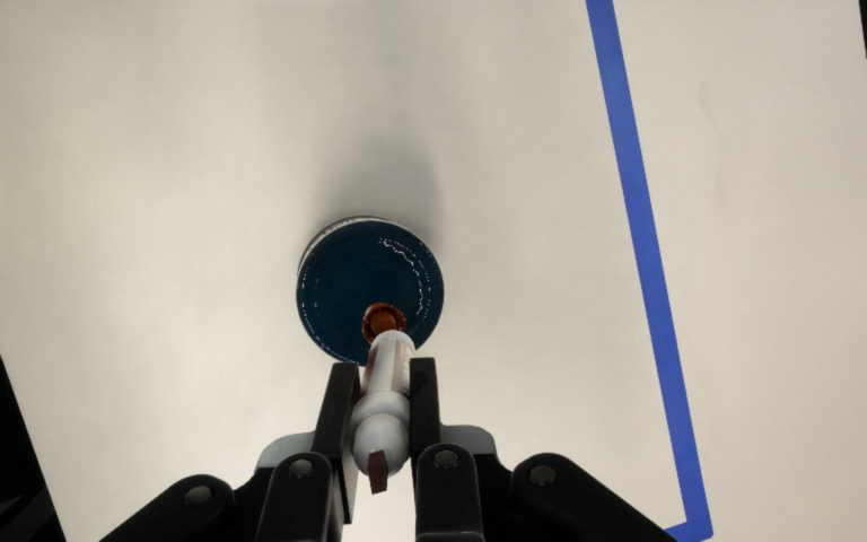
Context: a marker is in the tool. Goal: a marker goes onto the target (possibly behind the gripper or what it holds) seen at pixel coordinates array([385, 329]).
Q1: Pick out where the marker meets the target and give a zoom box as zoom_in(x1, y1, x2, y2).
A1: zoom_in(340, 290, 460, 410)
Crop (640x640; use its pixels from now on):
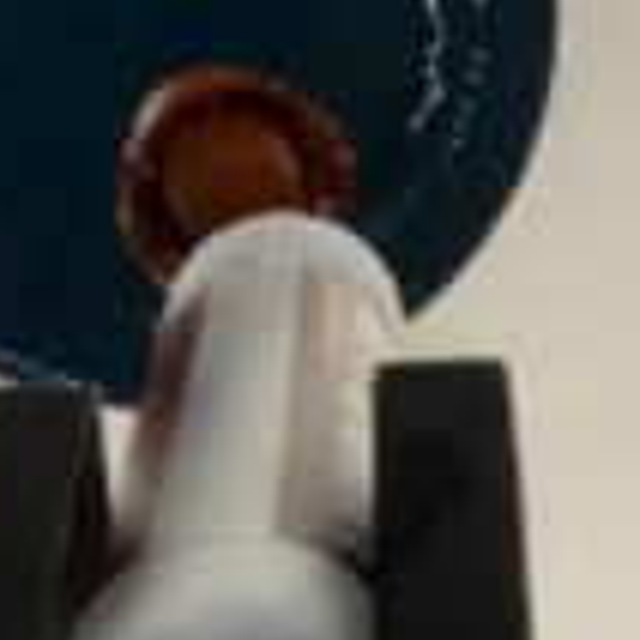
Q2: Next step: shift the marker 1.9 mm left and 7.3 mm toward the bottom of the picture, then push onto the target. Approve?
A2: No. That move goes the wrong way. Tilt the marker's rear end 8° right, pivoting on its leading end. Shift the marker 1.9 mm left and 7.3 mm toward the top of the picture. Then slide it straight on.
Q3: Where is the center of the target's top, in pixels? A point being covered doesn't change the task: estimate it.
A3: (244, 208)
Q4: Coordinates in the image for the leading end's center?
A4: (284, 330)
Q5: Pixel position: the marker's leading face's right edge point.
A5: (402, 328)
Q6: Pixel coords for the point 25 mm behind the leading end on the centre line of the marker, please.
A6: (273, 414)
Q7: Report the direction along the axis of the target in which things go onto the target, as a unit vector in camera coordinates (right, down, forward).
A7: [-0.18, -0.08, 0.98]
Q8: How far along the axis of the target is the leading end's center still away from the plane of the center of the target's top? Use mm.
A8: Can't tell exactly when looking along the axis: roughly 0 to 19 mm. A look from the side would help.
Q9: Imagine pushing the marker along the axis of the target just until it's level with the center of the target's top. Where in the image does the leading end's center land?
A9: (269, 299)
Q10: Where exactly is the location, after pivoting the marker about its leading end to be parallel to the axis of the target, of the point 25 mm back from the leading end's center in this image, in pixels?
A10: (323, 413)
